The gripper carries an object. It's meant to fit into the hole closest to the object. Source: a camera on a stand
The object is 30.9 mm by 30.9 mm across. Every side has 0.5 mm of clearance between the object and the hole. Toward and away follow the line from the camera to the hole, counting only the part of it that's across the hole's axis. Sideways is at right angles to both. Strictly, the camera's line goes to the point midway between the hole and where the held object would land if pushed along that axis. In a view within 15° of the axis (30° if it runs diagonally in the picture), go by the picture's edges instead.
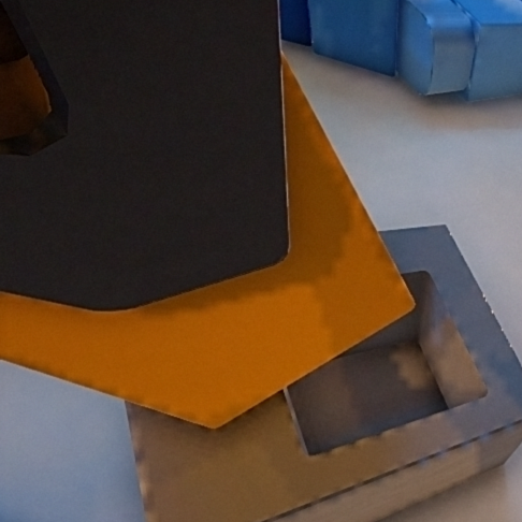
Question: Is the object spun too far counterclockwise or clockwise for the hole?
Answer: Counterclockwise
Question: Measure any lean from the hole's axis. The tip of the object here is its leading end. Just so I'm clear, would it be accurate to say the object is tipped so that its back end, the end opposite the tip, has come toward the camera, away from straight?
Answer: Yes
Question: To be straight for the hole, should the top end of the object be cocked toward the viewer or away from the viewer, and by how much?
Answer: Away from the viewer, 3°
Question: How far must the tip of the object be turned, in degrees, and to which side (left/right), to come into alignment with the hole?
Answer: 20 degrees, left
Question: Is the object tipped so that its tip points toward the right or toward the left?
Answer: Its tip points toward the right.
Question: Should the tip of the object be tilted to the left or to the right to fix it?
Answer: The tip should be tilted to the left.
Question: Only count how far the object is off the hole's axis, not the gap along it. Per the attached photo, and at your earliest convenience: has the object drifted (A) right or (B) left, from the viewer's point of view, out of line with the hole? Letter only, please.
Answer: B
